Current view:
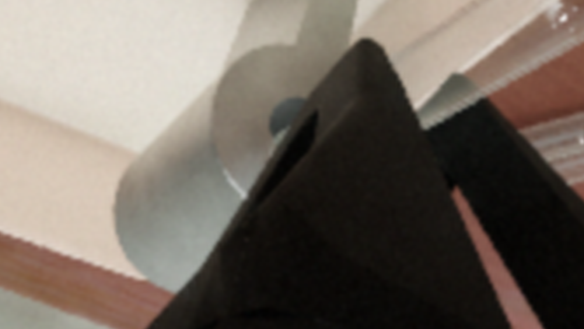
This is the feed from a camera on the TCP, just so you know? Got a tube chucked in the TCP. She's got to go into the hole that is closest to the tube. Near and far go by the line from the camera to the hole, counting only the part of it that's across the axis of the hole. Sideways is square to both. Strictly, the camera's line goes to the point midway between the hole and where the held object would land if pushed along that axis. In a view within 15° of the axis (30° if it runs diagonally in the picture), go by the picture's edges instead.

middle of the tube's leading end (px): x=299, y=160
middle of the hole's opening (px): x=301, y=129
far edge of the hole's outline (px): x=323, y=112
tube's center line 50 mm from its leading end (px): x=469, y=54
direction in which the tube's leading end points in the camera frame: [-0.55, 0.43, 0.72]
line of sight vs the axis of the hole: 36°
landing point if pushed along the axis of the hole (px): x=278, y=175
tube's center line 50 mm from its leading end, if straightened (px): x=475, y=33
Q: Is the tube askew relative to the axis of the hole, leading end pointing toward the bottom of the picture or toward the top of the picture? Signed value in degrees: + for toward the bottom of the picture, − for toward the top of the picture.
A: -2
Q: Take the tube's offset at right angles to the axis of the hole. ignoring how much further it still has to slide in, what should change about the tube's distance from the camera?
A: make it farther
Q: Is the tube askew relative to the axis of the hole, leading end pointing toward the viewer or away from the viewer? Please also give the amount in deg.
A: away, 4°
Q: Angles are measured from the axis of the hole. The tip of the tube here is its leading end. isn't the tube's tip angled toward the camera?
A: no
